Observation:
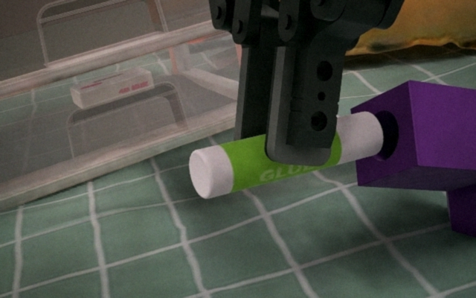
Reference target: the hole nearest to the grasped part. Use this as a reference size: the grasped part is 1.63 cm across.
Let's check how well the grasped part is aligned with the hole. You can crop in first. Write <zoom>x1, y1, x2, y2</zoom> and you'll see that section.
<zoom>220, 0, 430, 210</zoom>
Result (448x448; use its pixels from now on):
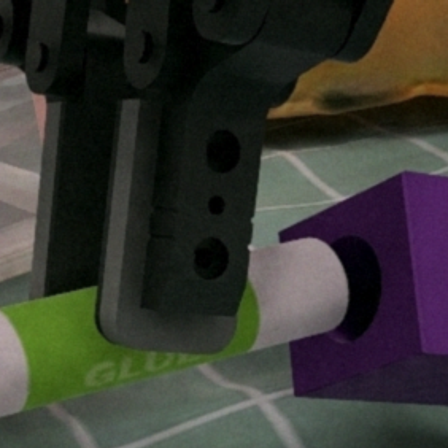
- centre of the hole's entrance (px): (346,288)
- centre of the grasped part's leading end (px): (320,283)
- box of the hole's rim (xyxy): [313, 235, 381, 342]
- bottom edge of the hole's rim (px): (340,342)
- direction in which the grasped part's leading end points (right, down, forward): [0.87, -0.21, 0.44]
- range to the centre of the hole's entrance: 28.6 cm
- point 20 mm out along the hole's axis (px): (250,279)
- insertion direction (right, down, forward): [0.88, 0.07, 0.47]
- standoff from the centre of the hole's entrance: 3 mm
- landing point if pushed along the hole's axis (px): (335,285)
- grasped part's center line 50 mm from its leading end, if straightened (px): (65,258)
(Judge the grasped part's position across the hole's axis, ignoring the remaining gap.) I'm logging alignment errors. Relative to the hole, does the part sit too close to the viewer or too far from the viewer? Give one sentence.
It sits too far from the viewer.
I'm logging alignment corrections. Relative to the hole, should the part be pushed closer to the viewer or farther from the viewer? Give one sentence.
It should be pushed closer to the viewer.
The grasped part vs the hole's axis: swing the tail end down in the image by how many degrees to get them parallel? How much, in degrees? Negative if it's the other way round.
-16
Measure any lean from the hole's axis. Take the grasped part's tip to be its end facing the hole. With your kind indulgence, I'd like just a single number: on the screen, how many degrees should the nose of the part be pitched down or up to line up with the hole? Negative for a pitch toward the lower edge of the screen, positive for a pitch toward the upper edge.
-16°
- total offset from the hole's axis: 3 mm
